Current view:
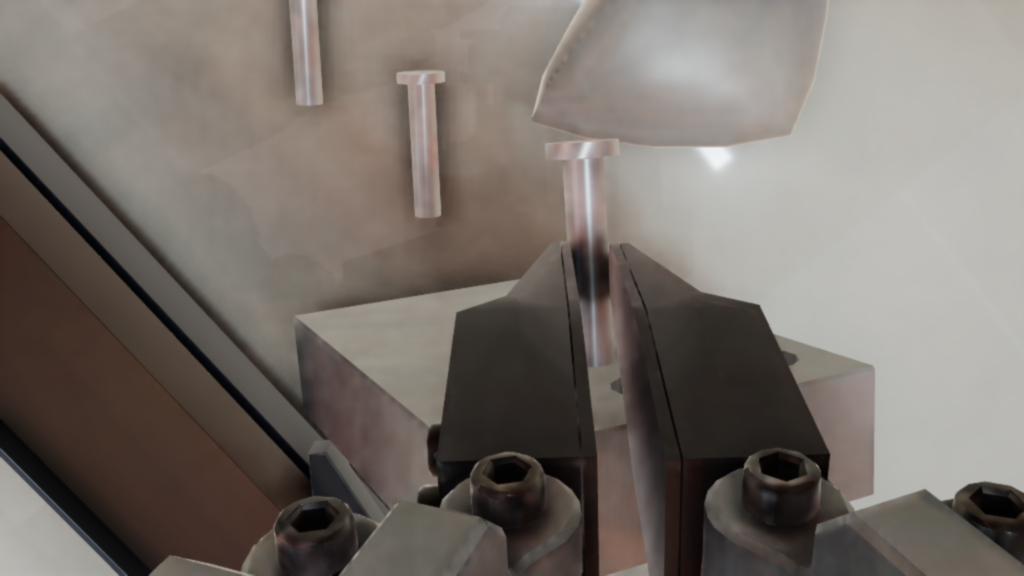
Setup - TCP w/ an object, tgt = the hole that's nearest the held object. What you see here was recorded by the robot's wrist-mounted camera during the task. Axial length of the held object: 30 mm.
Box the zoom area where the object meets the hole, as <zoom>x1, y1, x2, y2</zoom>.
<zoom>440, 180, 760, 500</zoom>
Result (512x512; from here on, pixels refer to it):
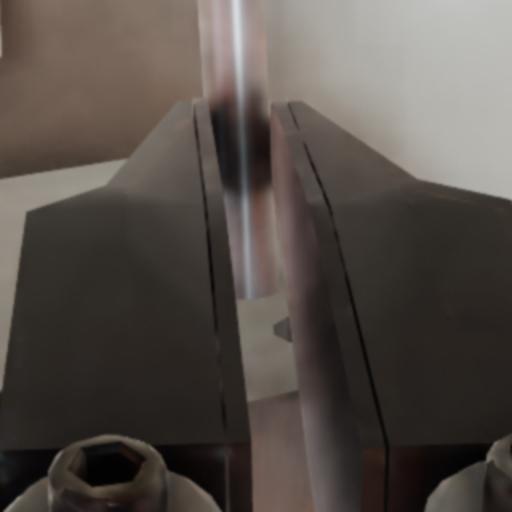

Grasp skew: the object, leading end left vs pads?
No

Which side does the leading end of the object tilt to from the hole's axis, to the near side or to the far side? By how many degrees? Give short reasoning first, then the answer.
Leading end at (247, 291)
20 mm back along its center line: (233, 58)
If it were straight, that would be at (235, 60)
The difference has a component of 1.8 px to the far side
At about 1.85 px/mm, that's 1.8 / 1.85 = 1.0 mm
Its back end leans asin(1.0 / 20) = 3° that way, so its leading end points to the near side
Answer: 3° to the near side

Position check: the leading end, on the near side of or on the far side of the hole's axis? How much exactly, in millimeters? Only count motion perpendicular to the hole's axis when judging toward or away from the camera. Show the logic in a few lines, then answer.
Leading end at (247, 291), hole at (328, 327)
Gap along the axis ≈ 4.2 mm
Pushed straight in, it lands at (249, 338)
Its miss has a component of 8.0 px to the near side
Scale that way ≈ 3.65 px/mm
Offset = 8.0 / 3.65 = 2.2 mm
Answer: 2.2 mm to the near side
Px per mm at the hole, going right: 11.6
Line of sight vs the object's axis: 76°
